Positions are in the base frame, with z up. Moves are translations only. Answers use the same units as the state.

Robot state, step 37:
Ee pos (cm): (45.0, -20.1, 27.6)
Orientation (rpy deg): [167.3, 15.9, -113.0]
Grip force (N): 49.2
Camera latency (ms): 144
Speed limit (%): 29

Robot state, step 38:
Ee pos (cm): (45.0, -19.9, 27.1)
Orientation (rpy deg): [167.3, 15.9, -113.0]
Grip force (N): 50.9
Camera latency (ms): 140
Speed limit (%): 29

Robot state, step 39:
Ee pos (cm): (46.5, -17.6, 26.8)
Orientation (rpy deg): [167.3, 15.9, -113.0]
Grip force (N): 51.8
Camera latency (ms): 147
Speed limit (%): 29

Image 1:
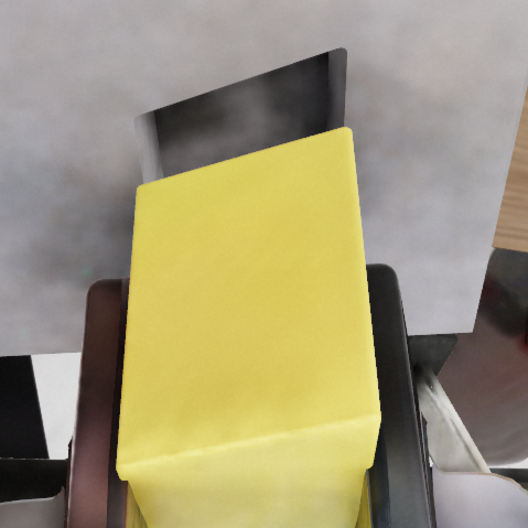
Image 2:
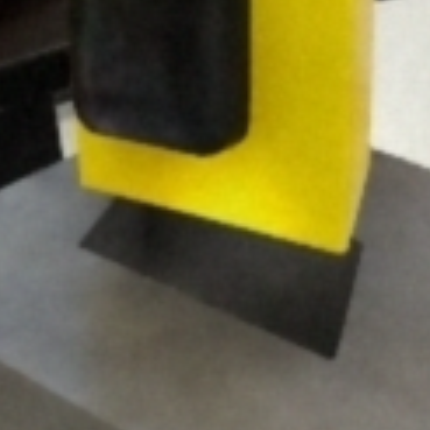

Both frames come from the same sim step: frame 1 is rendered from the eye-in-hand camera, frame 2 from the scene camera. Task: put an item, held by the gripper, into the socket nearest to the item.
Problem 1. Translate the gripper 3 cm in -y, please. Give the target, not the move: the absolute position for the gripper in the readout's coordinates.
(46.5, -20.6, 26.8)
